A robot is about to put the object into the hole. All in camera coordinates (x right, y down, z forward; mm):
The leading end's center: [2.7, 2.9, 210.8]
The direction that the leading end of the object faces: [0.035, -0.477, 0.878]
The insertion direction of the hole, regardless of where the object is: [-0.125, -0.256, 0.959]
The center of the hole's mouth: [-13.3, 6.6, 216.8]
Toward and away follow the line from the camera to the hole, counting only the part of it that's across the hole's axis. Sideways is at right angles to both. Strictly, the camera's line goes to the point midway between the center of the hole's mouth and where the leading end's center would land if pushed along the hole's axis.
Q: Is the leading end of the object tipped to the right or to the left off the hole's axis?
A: right
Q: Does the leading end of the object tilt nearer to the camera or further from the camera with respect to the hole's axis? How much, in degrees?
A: 10 degrees nearer
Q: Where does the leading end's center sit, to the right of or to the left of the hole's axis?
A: right
